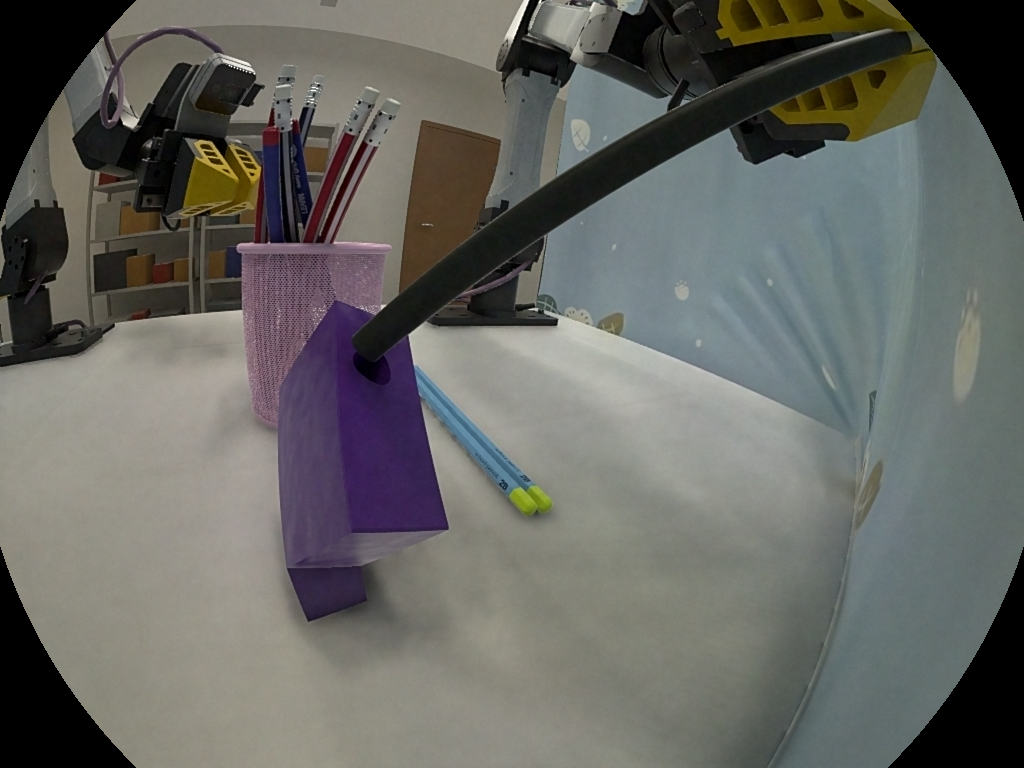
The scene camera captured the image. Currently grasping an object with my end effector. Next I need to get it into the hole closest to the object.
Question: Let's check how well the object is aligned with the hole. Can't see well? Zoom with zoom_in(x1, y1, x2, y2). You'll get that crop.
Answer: zoom_in(260, 180, 490, 410)
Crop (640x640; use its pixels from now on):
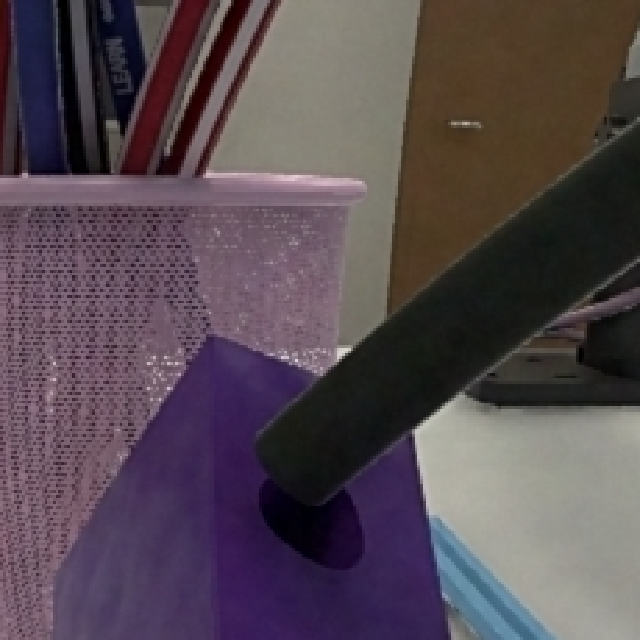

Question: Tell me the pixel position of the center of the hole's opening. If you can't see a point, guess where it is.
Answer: (314, 515)

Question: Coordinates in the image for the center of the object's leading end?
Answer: (293, 462)

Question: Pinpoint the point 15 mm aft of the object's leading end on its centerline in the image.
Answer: (434, 344)

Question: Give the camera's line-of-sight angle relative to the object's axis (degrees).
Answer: 55

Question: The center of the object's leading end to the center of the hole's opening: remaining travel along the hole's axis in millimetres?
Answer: 4.9 mm

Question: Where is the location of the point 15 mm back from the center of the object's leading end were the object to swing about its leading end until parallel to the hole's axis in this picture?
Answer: (411, 331)

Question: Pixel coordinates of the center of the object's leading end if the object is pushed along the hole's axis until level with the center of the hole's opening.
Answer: (262, 500)

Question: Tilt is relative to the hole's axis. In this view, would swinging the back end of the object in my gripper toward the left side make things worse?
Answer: No

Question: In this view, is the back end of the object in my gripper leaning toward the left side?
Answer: No

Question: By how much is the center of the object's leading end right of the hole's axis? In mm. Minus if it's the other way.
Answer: -3.9

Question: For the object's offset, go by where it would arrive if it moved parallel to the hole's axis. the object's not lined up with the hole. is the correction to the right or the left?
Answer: to the right

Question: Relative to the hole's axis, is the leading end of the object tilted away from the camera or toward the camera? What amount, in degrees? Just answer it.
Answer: 5° toward

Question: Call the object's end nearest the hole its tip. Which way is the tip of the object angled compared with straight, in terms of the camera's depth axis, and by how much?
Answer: Toward the camera, 5°

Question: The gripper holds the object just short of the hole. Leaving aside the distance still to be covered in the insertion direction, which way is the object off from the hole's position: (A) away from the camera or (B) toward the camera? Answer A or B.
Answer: B

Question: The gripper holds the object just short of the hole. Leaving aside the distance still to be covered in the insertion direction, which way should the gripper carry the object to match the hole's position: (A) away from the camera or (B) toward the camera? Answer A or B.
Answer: A

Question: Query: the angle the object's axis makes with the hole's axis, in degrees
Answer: 8
